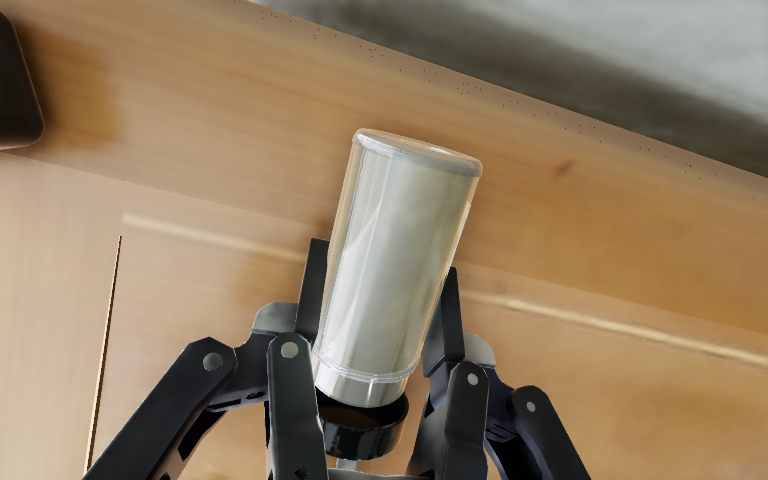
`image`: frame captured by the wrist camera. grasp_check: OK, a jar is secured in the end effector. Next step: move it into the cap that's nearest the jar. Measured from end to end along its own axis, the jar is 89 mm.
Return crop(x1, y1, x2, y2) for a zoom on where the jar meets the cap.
crop(130, 60, 550, 480)
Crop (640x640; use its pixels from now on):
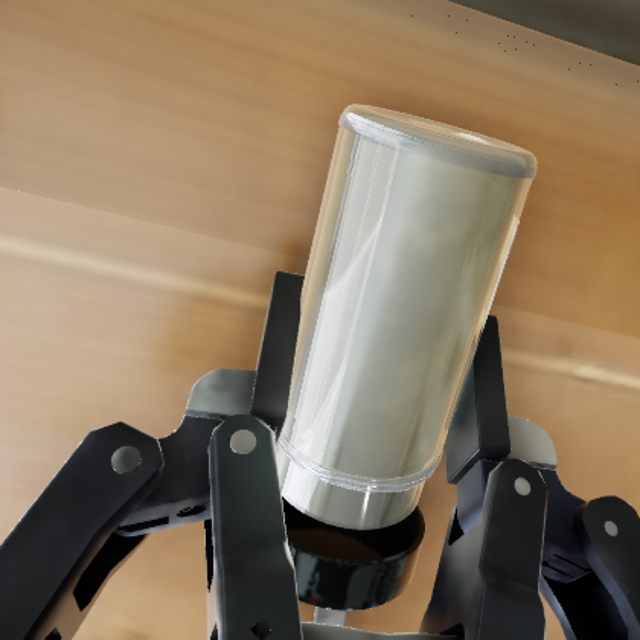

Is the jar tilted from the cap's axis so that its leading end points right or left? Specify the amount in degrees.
Left, 2°

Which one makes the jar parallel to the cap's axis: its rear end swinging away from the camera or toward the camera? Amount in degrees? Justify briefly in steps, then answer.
Leading end at [345, 472]
50 mm back along its center line: [395, 295]
If it were straight, that would be at [391, 286]
The difference has a component of 5.6 px toward the camera
At about 0.84 px/mm, that's 5.6 / 0.84 = 6.7 mm
Its rear end leans asin(6.7 / 50) = 8° that way, so its leading end points away from the camera
So: Away, 8°

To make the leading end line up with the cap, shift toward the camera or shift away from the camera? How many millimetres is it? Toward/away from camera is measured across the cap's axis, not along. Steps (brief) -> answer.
Leading end at [345, 472], cap at [341, 505]
Gap along the axis ≈ 9.1 mm
Pushed straight in, it lands at [338, 503]
Its miss has a component of 0.7 px away from the camera
Scale that way ≈ 2.16 px/mm
Offset = 0.7 / 2.16 = 0.3 mm
So: Toward, 0.3 mm

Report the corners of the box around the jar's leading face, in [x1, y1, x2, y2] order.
[269, 426, 419, 529]

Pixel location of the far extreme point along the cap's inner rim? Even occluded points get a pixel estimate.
[350, 465]

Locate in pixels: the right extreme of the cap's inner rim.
[421, 525]

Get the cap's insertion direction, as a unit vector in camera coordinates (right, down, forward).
[-0.23, 0.96, 0.17]

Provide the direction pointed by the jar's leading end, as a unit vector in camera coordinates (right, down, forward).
[-0.25, 0.92, 0.30]

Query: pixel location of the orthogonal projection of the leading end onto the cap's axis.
[349, 473]
